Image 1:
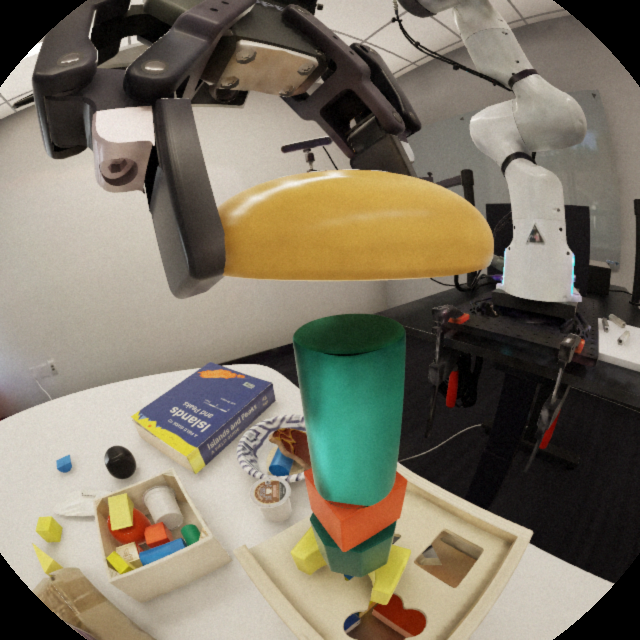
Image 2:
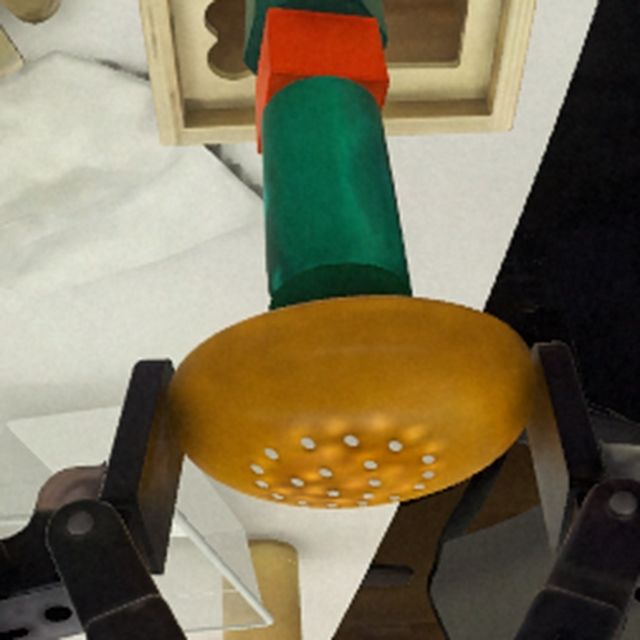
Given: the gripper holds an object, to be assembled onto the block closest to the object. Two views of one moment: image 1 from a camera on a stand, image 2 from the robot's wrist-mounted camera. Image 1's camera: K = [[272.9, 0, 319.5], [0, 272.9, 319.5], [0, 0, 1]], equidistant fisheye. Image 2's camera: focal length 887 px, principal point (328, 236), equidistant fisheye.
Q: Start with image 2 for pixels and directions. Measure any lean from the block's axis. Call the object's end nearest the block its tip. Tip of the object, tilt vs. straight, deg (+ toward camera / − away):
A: 5°

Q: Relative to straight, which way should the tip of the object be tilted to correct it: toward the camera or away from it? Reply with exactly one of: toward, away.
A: away

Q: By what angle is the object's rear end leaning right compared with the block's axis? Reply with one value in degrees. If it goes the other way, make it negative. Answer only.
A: 0
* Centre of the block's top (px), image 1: (349, 328)
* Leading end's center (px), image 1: (344, 252)
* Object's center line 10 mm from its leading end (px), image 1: (343, 213)
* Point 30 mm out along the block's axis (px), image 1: (340, 214)
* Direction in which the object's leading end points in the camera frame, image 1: [0.04, 0.94, 0.35]
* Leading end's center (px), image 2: (351, 390)
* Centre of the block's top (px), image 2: (341, 309)
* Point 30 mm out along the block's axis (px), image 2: (354, 434)
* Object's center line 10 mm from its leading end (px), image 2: (356, 436)
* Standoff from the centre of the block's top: 20.2 mm
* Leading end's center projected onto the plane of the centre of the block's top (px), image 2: (342, 308)
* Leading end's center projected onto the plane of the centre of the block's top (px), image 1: (349, 327)

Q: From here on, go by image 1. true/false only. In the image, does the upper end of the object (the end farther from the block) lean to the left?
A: false

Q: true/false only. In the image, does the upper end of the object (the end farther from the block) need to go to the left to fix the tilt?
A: true
